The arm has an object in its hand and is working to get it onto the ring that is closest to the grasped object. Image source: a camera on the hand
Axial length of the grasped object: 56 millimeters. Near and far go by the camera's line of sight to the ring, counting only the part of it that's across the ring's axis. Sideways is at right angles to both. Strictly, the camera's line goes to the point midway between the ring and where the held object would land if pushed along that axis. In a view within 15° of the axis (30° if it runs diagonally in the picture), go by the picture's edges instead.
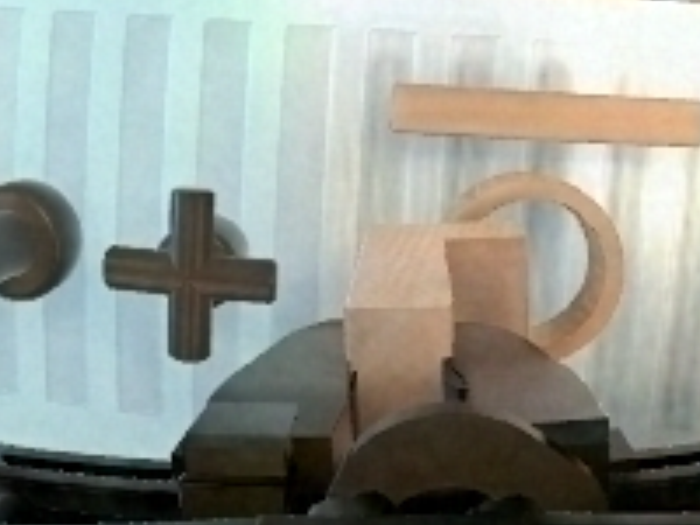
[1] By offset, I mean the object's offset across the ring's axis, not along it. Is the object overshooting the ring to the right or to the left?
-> left
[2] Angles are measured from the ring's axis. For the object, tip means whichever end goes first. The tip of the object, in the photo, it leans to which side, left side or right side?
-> right
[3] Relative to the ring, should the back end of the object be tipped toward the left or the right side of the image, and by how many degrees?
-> Toward the right side, 3.9 degrees
